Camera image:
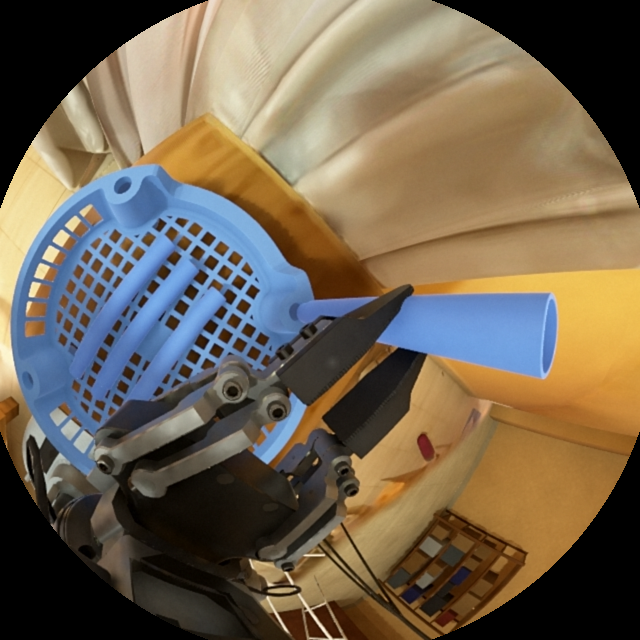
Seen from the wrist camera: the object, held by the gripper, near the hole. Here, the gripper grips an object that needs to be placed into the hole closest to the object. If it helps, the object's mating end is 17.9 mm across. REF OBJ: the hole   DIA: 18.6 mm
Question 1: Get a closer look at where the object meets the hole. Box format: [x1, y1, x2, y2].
[260, 260, 360, 360]
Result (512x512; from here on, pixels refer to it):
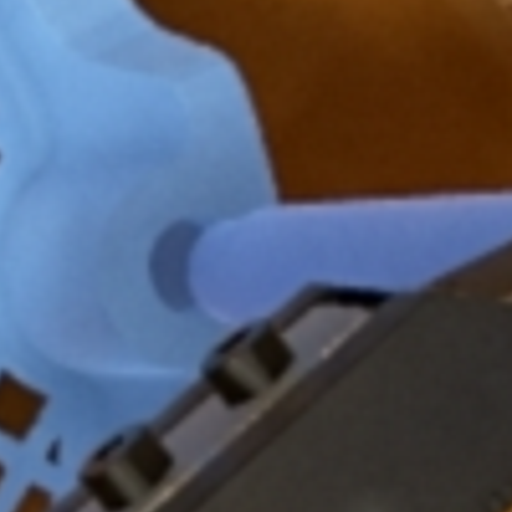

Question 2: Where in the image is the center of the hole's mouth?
[197, 266]

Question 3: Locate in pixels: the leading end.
[235, 270]

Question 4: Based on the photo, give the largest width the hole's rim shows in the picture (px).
102 px

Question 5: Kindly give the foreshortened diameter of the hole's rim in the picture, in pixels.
94 px

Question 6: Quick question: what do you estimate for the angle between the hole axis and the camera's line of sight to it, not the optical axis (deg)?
22°

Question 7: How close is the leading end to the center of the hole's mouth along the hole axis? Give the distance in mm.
13.4 mm

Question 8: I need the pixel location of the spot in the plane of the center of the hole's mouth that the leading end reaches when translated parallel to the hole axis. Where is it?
[206, 269]

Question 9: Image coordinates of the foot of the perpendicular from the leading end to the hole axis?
[226, 268]

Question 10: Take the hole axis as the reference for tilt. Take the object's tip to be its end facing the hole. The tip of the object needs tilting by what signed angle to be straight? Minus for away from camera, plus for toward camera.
+6°

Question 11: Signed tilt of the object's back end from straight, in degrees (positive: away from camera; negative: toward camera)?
-6°

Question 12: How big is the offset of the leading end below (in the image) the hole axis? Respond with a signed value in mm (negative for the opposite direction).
0.4

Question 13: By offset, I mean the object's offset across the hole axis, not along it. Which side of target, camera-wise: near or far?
Far.

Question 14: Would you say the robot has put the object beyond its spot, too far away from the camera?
Yes
